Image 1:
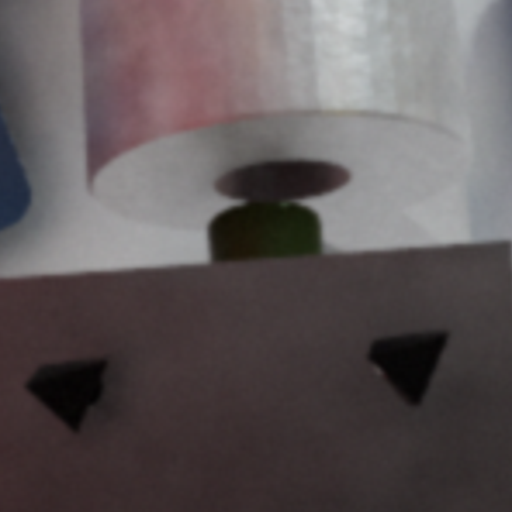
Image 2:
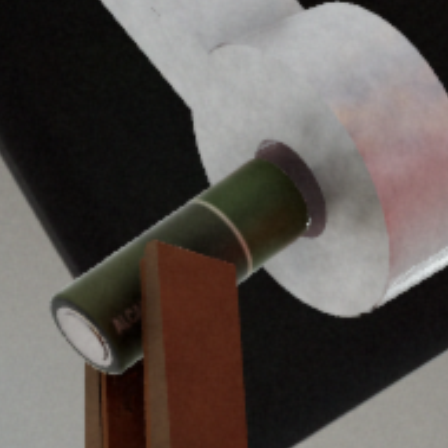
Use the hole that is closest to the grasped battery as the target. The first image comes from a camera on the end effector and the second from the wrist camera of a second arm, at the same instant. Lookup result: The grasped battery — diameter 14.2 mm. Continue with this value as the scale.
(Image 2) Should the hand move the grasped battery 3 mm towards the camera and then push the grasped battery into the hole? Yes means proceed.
No. That move goes the wrong way. Tilt the grasped battery's rear end 6.4° up in the image, pivoting on its leading end. Move the grasped battery 3 mm away from the camera. Then slide it straight in.
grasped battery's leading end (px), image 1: (263, 210)
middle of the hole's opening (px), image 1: (282, 182)
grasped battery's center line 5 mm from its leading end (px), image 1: (266, 247)
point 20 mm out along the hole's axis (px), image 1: (295, 336)
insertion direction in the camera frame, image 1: [-0.09, -0.97, 0.24]
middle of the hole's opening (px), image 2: (290, 190)
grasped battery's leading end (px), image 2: (284, 192)
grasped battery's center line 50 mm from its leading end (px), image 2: (84, 337)
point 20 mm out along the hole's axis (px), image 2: (209, 230)
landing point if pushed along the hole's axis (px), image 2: (298, 185)
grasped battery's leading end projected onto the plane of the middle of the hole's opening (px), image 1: (260, 183)

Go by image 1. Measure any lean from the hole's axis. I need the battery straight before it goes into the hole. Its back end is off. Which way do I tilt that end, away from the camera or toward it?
Away from the camera.

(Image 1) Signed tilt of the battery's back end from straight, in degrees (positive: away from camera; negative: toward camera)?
-6.4°
